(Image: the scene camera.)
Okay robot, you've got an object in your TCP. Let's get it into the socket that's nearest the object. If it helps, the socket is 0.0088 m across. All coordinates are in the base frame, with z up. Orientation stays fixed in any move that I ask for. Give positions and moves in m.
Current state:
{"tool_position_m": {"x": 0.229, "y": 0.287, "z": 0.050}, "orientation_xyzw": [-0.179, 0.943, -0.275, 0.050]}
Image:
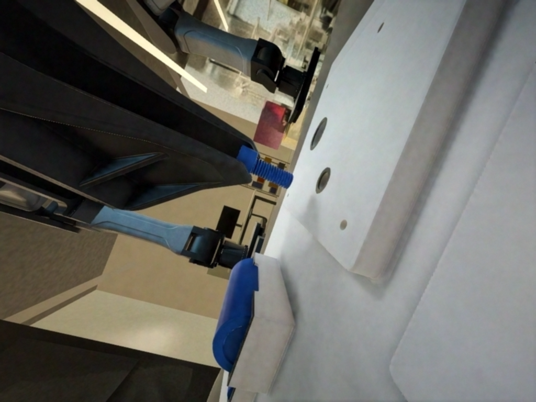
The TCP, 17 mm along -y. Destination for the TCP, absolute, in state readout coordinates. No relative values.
{"x": 0.229, "y": 0.270, "z": 0.050}
